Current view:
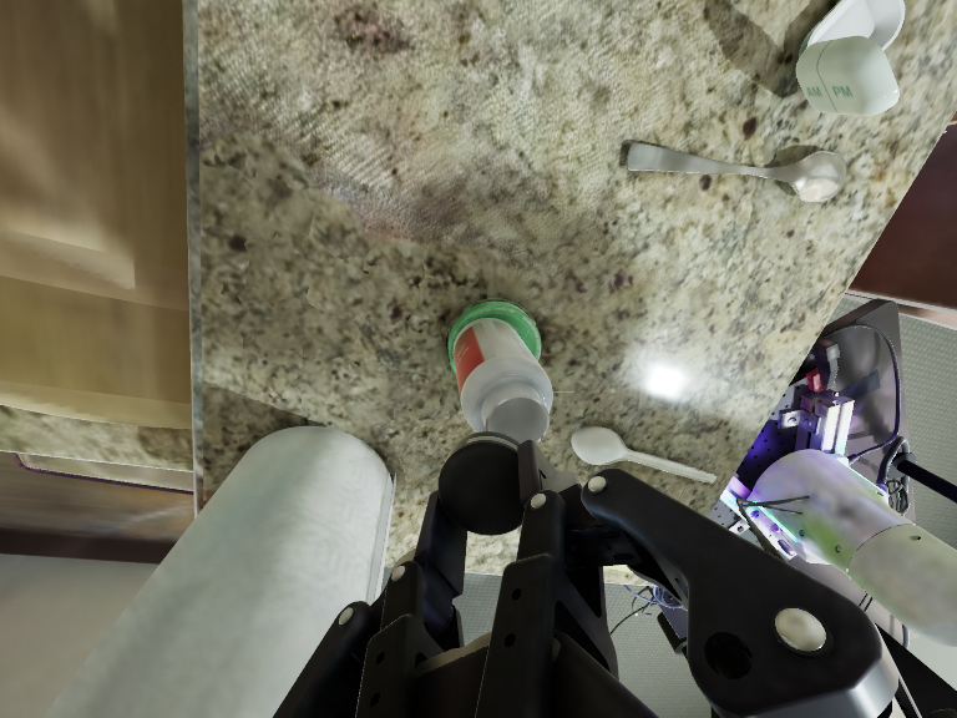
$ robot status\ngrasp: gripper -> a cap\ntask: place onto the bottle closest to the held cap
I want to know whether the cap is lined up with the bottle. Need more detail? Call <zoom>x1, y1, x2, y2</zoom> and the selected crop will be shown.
<zoom>360, 350, 580, 570</zoom>
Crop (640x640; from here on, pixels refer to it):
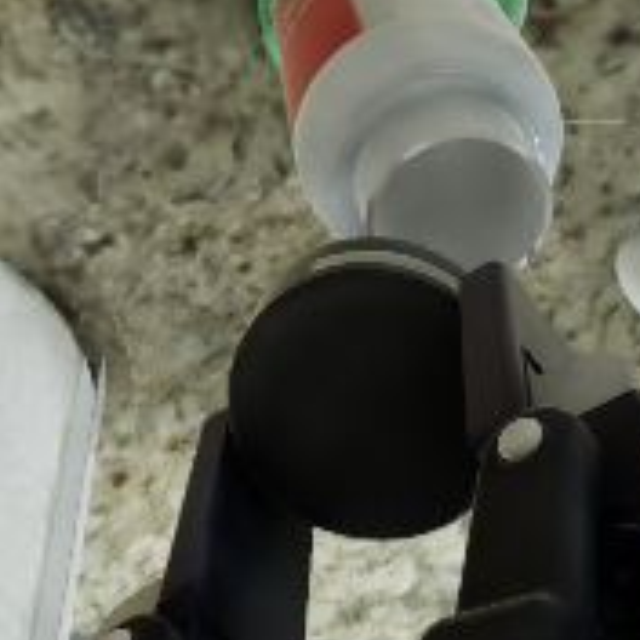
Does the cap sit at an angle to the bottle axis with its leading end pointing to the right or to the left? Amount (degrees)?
right, 10°
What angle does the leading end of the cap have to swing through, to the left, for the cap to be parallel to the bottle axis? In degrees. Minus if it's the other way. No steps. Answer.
10
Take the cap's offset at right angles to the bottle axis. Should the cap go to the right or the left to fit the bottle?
It should go to the right.
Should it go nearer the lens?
Yes
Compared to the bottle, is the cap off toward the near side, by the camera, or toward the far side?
Toward the far side, 6 mm.
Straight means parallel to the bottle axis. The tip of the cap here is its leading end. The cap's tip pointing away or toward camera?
away
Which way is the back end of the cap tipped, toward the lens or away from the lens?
Toward the lens
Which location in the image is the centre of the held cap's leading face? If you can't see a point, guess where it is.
(378, 362)
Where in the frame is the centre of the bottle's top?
(460, 216)
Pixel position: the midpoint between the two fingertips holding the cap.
(387, 382)
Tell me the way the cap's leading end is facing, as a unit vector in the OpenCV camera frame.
[0.12, -0.17, 0.98]
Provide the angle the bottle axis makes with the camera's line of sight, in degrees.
35°
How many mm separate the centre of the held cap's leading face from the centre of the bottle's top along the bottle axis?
21 mm
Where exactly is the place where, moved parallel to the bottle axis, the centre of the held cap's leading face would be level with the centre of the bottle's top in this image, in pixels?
(359, 279)
